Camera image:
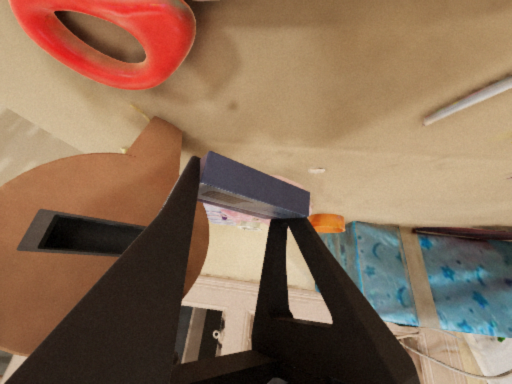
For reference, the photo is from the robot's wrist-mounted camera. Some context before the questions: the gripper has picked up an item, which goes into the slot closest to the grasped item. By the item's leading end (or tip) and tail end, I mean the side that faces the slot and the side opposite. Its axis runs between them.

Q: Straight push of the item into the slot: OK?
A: No. Tilt the item's tail end 12 deg away from the camera, pivoting on its leading end. Shift the item 1.14 cm down in the image and 4.55 cm toward the camera. Then push it straight in.

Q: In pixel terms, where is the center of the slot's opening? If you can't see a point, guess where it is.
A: [127, 240]

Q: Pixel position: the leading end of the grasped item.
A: [229, 199]

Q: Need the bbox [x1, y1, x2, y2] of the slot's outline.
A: [36, 213, 184, 258]

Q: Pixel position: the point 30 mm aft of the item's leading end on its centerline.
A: [257, 188]

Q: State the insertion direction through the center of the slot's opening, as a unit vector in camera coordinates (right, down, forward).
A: [-0.70, 0.18, 0.69]

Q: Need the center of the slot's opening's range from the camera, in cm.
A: 10.9 cm

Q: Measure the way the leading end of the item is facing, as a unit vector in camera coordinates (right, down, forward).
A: [-0.53, 0.18, 0.83]

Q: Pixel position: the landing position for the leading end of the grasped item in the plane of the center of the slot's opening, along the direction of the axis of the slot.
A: [205, 205]

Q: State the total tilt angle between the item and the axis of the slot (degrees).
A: 12 deg
